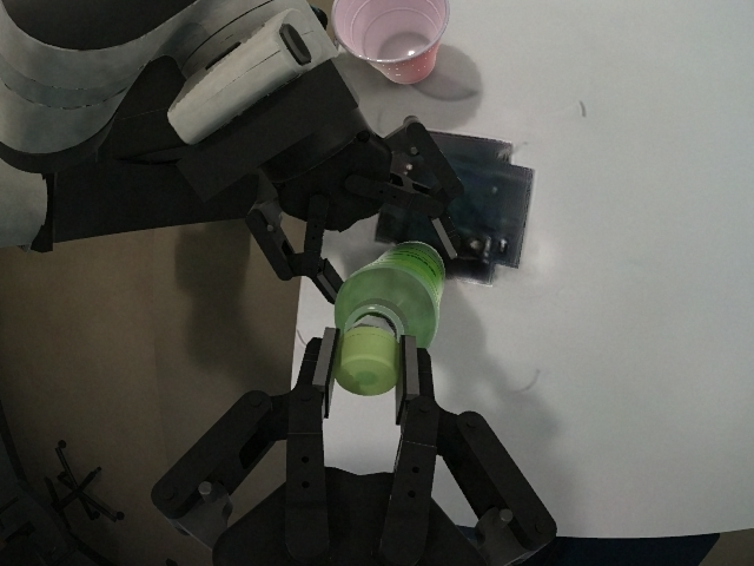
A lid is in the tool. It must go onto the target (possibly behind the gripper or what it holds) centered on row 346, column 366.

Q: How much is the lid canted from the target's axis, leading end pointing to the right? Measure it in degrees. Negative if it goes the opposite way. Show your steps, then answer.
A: Leading end at (368, 348)
10 mm back along its center line: (367, 364)
If it were straight, that would be at (363, 356)
The difference has a component of 3.0 px to the right
At about 2.18 px/mm, that's 3.0 / 2.18 = 1.4 mm
Its rear end leans asin(1.4 / 10) = 8° that way, so its leading end points to the left
Final answer: -8
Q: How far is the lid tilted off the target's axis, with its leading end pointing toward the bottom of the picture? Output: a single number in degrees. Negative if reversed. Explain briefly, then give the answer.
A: Leading end at (368, 348)
10 mm back along its center line: (367, 364)
If it were straight, that would be at (363, 356)
The difference has a component of 8.8 px toward the bottom of the picture
At about 2.04 px/mm, that's 8.8 / 2.04 = 4.3 mm
Its rear end leans asin(4.3 / 10) = 25° that way, so its leading end points toward the top of the picture
Final answer: -25
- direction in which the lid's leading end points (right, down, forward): [0.04, -0.60, 0.80]
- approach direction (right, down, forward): [0.20, -0.20, 0.96]
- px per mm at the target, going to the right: 2.0
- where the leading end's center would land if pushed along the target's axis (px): (372, 342)
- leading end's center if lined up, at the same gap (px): (362, 352)
